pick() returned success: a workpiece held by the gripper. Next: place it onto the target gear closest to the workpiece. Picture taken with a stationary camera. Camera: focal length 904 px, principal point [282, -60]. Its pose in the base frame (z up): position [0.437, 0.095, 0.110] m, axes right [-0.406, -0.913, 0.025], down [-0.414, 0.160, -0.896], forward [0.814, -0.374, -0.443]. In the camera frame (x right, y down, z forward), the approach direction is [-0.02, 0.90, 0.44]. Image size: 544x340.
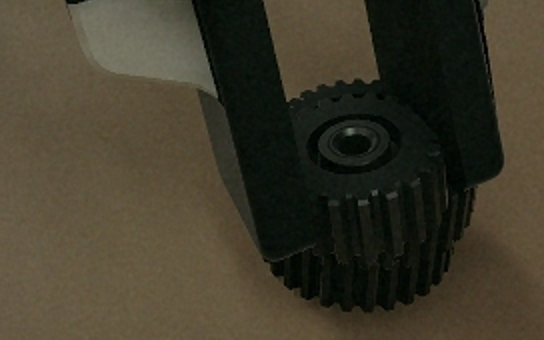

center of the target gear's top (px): [373, 137]
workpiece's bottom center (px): [362, 200]
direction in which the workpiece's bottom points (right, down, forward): [0.15, 0.90, 0.41]
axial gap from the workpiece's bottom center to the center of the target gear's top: 5.3 mm
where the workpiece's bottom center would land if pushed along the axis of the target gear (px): [359, 231]
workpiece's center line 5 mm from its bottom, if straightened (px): [364, 171]

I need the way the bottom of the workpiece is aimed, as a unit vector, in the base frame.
[-0.09, -0.14, -0.99]

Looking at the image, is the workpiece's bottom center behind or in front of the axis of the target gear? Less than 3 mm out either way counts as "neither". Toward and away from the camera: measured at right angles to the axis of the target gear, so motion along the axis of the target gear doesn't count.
in front

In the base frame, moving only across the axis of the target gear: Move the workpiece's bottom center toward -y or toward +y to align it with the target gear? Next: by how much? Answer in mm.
-y, 11.3 mm

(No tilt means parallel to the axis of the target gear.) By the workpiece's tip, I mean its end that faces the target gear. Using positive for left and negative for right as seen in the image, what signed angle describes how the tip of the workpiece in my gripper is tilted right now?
-10°

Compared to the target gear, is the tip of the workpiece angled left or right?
Right.

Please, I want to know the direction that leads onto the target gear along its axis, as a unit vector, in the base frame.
[0.00, 0.00, -1.00]
